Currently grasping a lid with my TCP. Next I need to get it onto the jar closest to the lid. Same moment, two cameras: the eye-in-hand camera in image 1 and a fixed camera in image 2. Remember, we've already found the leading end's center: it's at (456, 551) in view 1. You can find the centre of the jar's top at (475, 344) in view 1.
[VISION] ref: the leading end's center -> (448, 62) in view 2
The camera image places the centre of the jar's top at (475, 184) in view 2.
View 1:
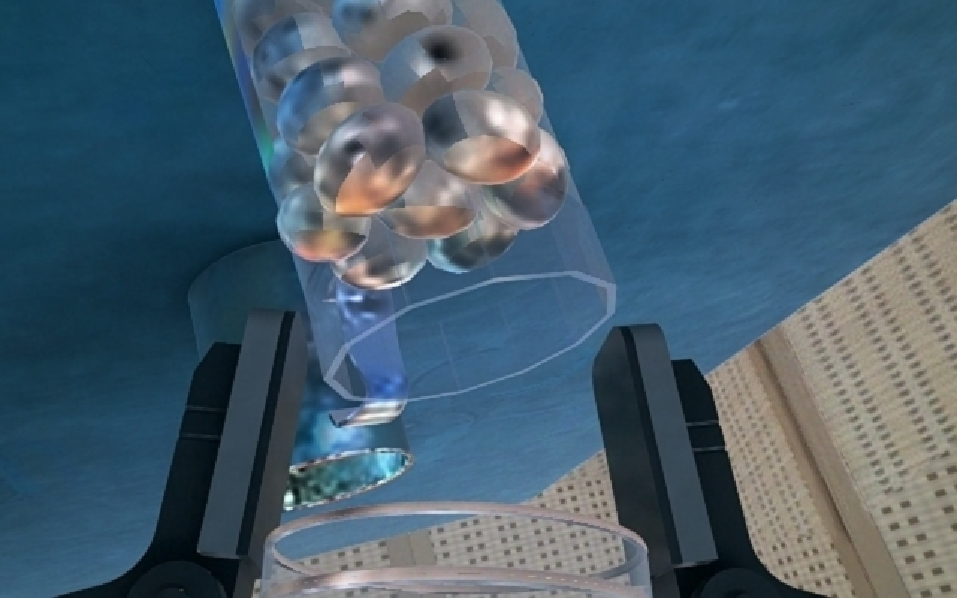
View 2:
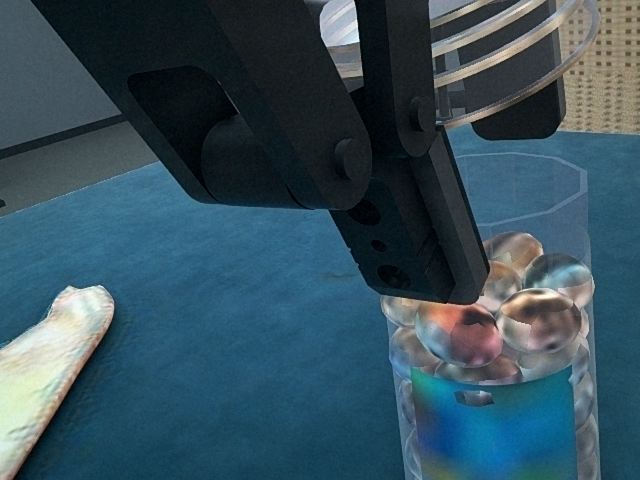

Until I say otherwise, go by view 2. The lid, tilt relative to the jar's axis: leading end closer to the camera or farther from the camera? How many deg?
farther, 14.1°

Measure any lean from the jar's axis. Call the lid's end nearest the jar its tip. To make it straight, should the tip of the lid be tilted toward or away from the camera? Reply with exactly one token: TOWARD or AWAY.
TOWARD

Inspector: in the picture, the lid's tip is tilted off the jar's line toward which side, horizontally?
Right

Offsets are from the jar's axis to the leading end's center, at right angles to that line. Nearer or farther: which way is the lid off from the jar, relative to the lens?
Nearer

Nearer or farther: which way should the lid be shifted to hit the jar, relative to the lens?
Farther

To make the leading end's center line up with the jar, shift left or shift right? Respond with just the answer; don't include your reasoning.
right

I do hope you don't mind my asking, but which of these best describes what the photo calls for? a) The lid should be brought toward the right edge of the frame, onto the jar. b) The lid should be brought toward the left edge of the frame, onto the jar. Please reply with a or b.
a
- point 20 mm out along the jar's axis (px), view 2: (468, 99)
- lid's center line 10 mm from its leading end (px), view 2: (433, 14)
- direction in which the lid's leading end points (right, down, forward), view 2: [0.39, 0.75, 0.54]
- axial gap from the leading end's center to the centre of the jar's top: 30.0 mm
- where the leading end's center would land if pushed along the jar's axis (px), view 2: (460, 203)
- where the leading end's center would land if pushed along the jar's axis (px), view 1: (405, 364)
